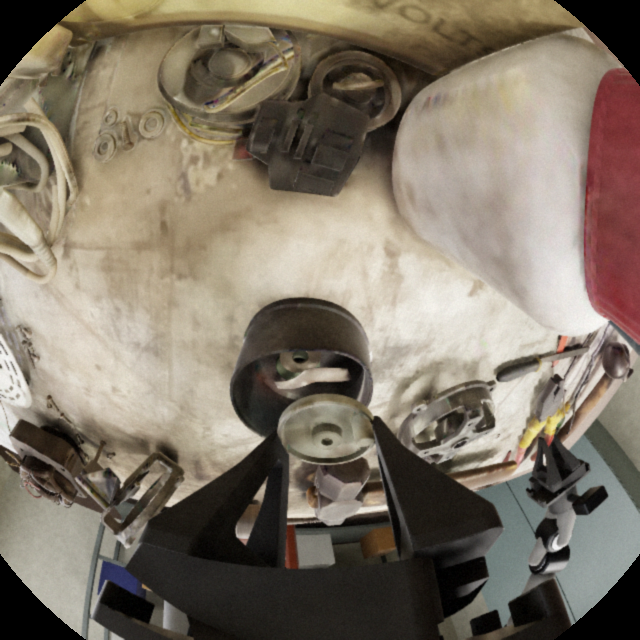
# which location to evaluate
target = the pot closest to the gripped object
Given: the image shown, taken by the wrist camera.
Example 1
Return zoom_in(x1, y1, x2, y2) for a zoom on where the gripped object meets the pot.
zoom_in(130, 270, 470, 610)
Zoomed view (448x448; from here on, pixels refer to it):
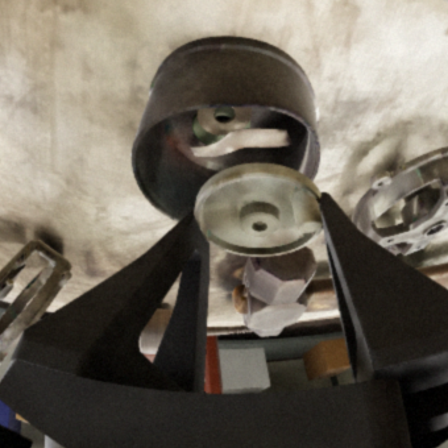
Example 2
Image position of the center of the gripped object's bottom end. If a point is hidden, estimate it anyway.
[259, 209]
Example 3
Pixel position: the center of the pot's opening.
[226, 179]
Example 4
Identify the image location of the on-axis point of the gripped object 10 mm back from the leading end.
[258, 231]
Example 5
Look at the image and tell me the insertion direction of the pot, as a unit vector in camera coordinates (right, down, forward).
[-0.14, -0.49, 0.86]
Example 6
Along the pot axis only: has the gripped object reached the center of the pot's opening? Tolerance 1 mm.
no
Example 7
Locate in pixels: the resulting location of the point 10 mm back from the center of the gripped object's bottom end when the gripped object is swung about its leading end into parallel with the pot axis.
[264, 232]
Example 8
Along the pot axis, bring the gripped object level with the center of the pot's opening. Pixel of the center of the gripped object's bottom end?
[252, 176]
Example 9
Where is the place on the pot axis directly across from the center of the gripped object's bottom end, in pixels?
[230, 213]
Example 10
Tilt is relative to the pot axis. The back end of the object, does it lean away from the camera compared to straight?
No
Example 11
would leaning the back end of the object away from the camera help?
yes
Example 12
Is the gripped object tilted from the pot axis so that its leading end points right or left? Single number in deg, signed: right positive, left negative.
10
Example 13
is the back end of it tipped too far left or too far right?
left
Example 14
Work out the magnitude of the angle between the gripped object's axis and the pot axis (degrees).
11
